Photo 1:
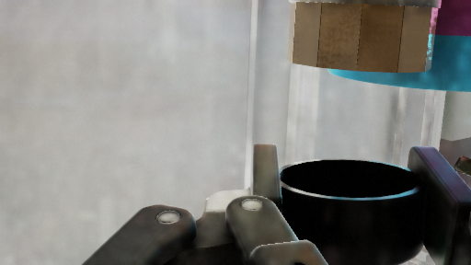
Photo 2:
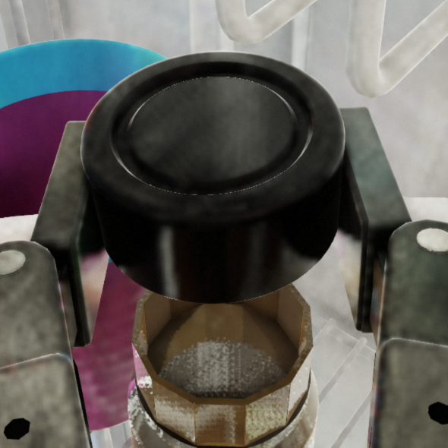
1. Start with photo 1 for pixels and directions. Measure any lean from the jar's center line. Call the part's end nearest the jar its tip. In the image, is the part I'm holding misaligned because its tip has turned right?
No
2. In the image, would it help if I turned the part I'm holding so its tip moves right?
Yes
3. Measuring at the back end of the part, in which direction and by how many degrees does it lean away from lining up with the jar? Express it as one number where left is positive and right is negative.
-4°
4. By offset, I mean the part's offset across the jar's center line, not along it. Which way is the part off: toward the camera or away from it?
Away from the camera, 2 mm.
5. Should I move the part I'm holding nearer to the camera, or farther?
I should move it nearer.
